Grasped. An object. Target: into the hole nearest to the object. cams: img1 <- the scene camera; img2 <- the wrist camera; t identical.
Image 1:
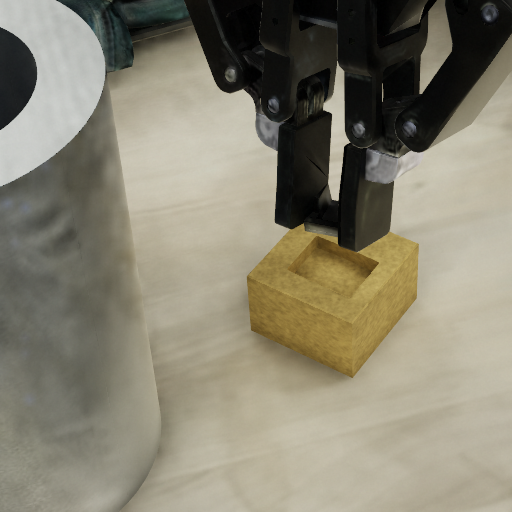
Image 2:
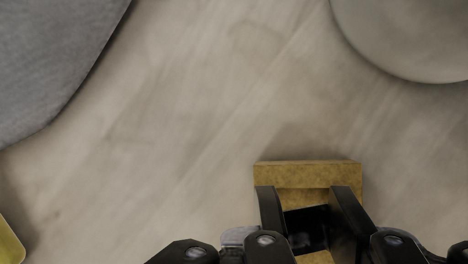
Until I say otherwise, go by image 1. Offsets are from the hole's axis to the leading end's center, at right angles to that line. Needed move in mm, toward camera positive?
0.7 mm
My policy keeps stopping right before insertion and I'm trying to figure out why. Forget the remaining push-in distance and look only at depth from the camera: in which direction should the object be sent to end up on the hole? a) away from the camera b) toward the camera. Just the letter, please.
b
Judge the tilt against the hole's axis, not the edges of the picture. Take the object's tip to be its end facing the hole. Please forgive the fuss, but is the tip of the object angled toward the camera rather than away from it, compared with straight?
Yes
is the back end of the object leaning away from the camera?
yes
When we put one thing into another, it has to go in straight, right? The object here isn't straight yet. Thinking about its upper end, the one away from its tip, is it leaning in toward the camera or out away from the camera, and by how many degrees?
Out away from the camera, 3 degrees.
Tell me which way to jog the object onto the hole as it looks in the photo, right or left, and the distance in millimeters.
Left, 4.0 millimeters
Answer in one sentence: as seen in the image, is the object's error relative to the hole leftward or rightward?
Its error is rightward.
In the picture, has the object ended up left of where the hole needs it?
No
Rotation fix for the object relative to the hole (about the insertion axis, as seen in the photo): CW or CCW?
CW
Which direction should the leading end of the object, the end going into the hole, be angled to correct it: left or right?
left
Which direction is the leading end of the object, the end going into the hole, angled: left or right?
right
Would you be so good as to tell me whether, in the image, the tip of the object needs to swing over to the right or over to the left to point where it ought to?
It needs to swing 7° over to the left.
